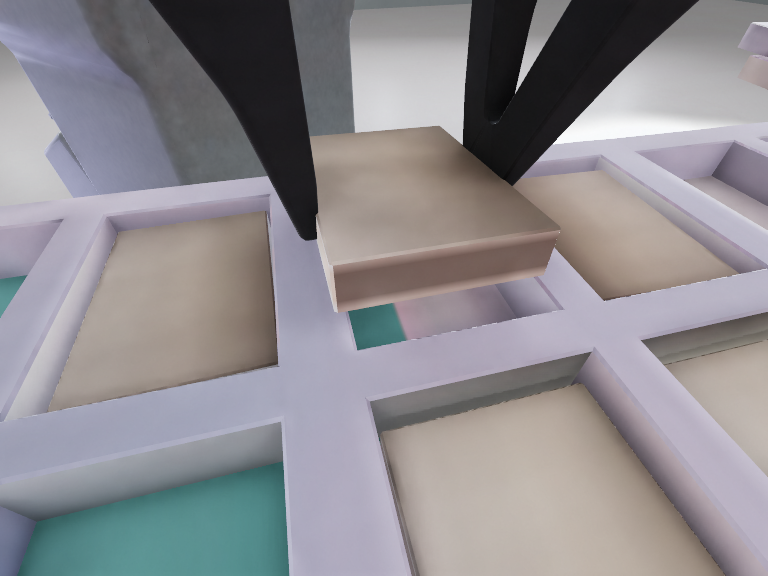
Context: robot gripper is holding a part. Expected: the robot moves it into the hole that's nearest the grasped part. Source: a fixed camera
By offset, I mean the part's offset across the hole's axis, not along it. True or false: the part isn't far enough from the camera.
True

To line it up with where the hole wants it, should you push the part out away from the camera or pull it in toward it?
Push out

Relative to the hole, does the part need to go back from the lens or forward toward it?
Back from the lens, 2.6 mm.

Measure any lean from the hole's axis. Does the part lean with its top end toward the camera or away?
away

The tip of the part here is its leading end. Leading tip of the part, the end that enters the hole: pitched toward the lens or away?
Toward the lens

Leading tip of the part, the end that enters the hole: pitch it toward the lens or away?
Away

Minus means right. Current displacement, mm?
4.1 mm

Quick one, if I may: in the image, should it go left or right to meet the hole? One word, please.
right

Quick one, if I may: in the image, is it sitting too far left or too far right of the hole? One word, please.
left
